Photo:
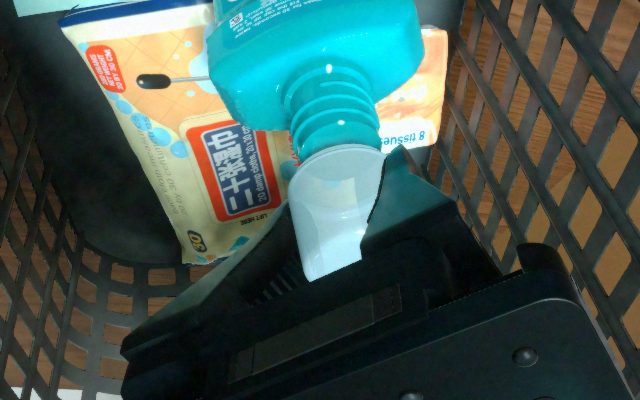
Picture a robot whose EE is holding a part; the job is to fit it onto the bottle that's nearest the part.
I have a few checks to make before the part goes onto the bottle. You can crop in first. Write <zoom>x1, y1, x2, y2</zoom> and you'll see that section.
<zoom>210, 50, 450, 290</zoom>
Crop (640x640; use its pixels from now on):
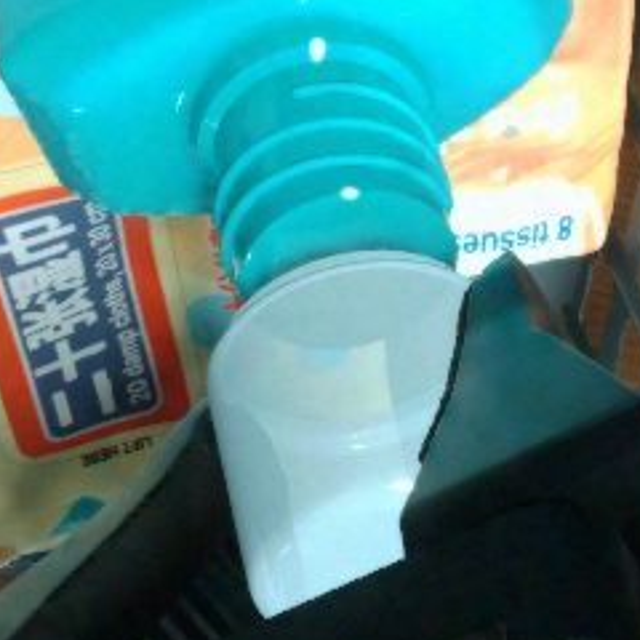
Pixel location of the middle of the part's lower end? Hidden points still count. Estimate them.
(351, 339)
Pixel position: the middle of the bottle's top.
(350, 279)
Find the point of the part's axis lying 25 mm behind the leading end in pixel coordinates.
(395, 521)
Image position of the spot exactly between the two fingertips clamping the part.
(372, 379)
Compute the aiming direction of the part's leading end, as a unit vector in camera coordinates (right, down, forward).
[-0.17, -0.79, 0.60]
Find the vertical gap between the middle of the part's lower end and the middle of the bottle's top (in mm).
9.0 mm
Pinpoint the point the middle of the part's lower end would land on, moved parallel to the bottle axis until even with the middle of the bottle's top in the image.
(337, 283)
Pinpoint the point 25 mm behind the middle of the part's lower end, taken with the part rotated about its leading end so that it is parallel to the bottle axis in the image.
(393, 513)
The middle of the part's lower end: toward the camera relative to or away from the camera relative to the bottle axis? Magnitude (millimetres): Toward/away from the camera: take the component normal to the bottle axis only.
away, 0.2 mm
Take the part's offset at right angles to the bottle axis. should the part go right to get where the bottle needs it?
yes
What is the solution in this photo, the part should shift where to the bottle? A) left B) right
B
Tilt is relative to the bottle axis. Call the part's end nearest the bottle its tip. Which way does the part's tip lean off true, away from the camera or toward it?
Toward
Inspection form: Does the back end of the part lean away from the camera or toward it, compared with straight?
The back end leans 3.3° away from the camera.
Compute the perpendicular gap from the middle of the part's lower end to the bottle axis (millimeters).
1.6 mm
